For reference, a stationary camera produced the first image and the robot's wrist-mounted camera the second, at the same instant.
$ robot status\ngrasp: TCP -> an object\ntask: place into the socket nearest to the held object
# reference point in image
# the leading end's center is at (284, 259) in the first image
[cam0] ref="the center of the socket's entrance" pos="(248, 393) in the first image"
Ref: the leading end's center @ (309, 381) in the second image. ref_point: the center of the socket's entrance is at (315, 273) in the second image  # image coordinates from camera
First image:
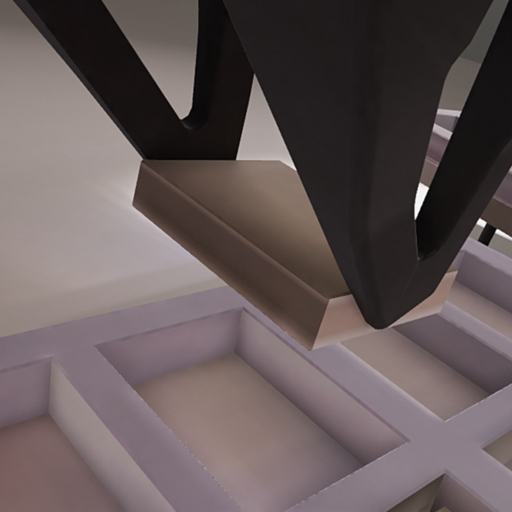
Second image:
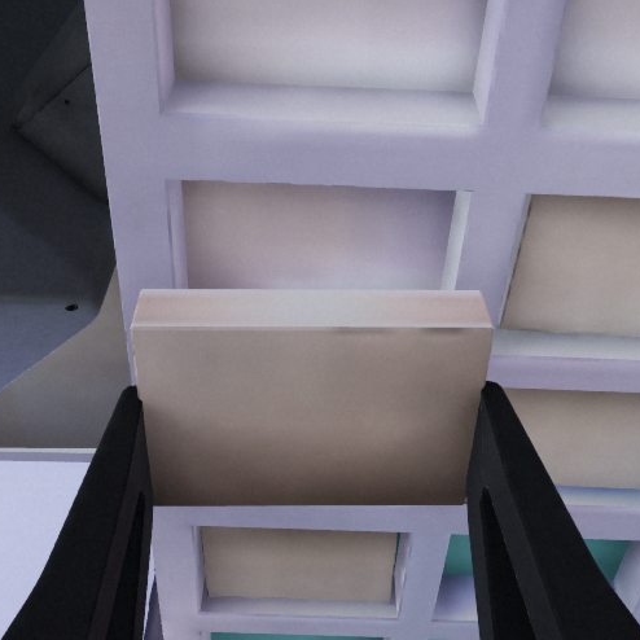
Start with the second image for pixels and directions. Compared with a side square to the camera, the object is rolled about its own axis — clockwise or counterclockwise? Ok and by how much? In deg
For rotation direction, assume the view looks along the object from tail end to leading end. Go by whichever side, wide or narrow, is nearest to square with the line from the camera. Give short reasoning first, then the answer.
Across its leading end, its midline runs from (150, 380) to (467, 381)
Square to the camera, that would run from (150, 385) to (468, 376)
So it's rolled about 2° clockwise
=> clockwise, 2 deg

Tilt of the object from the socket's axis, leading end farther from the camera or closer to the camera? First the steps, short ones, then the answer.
If it were straight, the object would be seen about 46° from end-on
It's seen about 42° from end-on
Its tail end leans 46 - 42 = 4° closer to the camera, so its leading end points farther from the camera
=> farther

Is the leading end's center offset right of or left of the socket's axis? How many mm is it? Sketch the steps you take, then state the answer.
Leading end at (309, 381), socket at (315, 273)
Gap along the axis ≈ 31.5 mm
Pushed straight in, it lands at (313, 263)
Its miss has a component of 2.9 px left
Scale that way ≈ 5.07 px/mm
Offset = 2.9 / 5.07 = 0.6 mm
=> left, 0.6 mm

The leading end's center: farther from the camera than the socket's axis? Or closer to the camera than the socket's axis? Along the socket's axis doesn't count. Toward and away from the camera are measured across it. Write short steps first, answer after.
The second image: leading end at (309, 381), socket at (315, 273)
The first image: leading end at (284, 259), socket at (248, 393)
Let g be the gap along the axis, d the offset away from the second image's camera, and s the offset to the right in the second image
s ≈ -0.6 mm
In the second image it looks 17.8 mm out along the axis: 0.62 g + 0.78 d = 17.8
In the first image it looks 26.4 mm out along the axis: 0.8 g - 0.44 d - 0.41 s = 26.4
Solving: g = 31.5 mm, d = -2.2 mm
=> closer
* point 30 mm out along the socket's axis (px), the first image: (275, 269)
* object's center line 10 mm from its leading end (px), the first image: (298, 213)
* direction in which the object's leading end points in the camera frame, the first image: [-0.29, 0.88, 0.38]
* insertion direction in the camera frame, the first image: [-0.21, 0.89, 0.41]
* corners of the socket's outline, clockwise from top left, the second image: (166, 179), (473, 191), (444, 354), (178, 343)
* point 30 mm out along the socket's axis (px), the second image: (313, 384)
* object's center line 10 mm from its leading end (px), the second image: (311, 424)
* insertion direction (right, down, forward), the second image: [0.02, -0.58, 0.82]
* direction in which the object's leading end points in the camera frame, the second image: [-0.02, -0.51, 0.86]
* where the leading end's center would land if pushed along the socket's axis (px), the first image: (255, 388)

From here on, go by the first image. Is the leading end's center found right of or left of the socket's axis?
right

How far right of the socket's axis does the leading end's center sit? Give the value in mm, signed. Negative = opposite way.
1.2

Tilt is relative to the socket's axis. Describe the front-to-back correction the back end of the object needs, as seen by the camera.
Leaning toward the camera

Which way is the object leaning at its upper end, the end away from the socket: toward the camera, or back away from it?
Back away from it

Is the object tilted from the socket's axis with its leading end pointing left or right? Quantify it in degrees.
left, 4 deg
